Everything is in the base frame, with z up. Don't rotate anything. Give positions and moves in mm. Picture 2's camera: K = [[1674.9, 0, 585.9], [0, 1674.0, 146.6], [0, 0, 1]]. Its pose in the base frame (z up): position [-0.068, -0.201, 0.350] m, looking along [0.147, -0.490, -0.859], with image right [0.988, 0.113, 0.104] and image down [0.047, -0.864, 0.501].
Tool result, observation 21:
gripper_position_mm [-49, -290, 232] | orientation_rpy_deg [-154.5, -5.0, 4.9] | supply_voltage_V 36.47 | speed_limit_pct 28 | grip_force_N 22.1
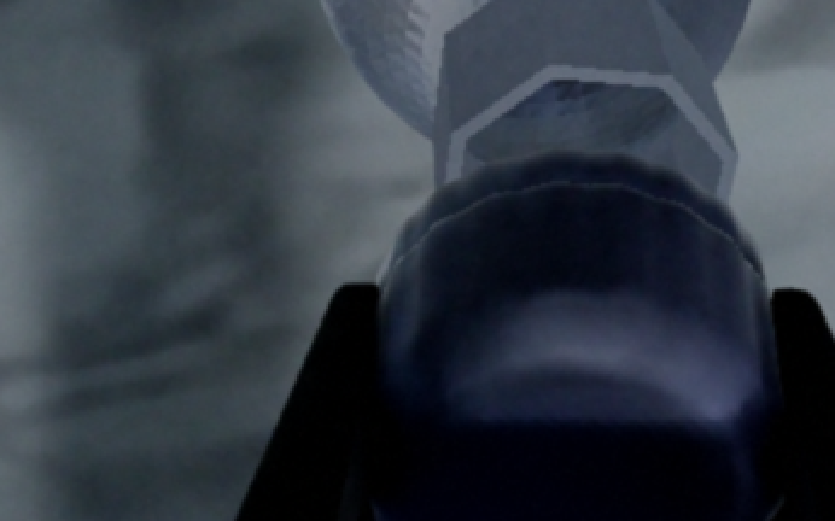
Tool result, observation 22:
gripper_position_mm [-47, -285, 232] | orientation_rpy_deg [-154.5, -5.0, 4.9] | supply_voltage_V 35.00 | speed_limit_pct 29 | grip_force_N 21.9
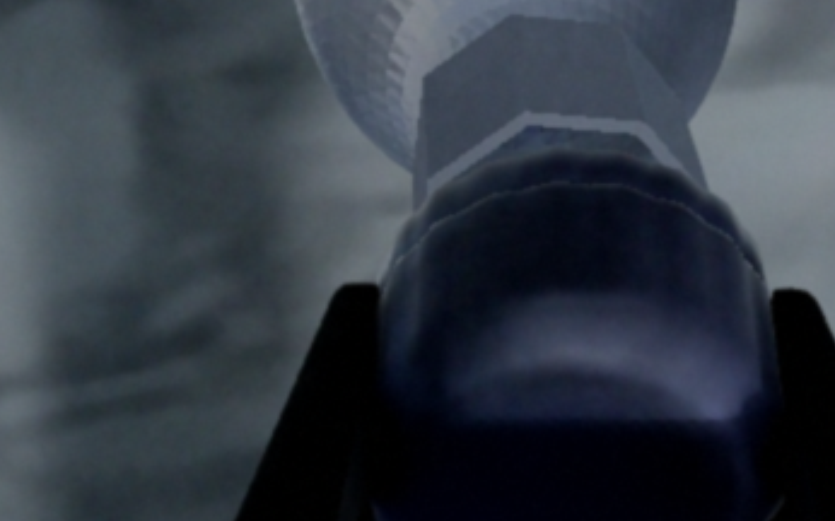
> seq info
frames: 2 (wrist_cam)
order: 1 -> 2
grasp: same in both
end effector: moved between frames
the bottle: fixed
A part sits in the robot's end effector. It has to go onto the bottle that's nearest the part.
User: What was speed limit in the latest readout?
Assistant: 29%
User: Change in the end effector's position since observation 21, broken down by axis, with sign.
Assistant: [2, 5, 0]
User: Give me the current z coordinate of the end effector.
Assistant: 232 mm
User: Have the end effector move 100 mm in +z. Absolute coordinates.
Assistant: [-47, -285, 332]
